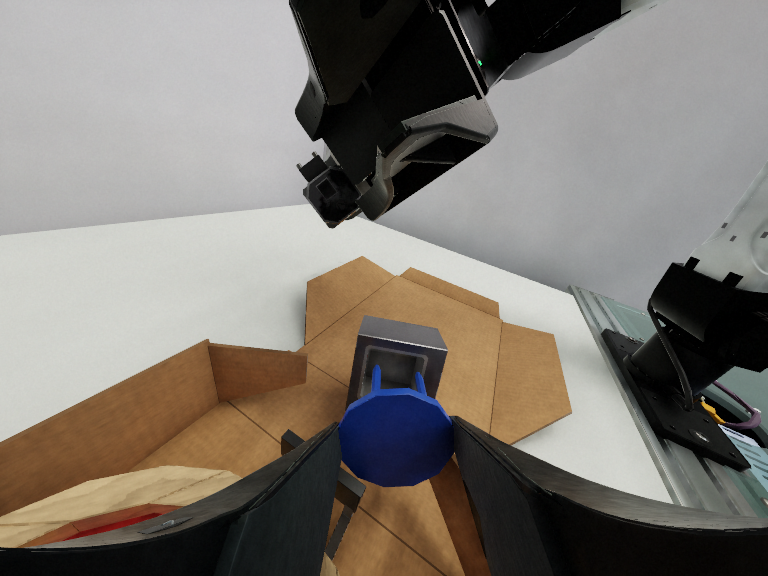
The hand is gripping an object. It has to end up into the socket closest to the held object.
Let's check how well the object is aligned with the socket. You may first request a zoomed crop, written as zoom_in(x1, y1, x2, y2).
zoom_in(330, 330, 480, 480)
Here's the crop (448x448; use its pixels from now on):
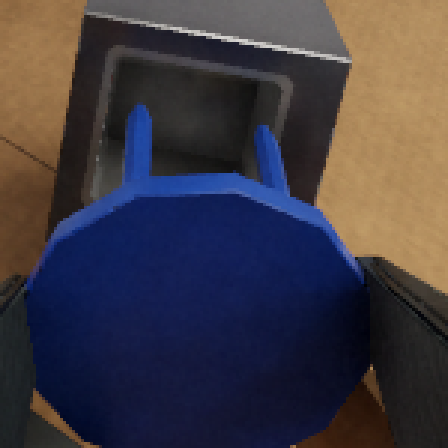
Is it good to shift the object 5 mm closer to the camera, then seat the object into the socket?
No. Tilt the object's tail end 3.7° closer to the camera, pivoting on its leading end. Then make that move, and guide it straight in.
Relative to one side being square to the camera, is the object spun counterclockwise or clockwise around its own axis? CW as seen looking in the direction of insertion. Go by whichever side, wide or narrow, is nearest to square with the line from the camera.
Clockwise
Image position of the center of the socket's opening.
[184, 143]
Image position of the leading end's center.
[188, 169]
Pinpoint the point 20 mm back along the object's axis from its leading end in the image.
[192, 247]
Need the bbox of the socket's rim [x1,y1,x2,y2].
[89, 53, 284, 229]
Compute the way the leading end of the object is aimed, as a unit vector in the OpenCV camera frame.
[0.01, -0.27, 0.96]
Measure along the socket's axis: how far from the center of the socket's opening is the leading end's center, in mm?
1 mm
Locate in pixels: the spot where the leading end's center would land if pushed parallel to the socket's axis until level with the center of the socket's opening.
[188, 165]
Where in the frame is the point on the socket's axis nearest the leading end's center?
[184, 148]
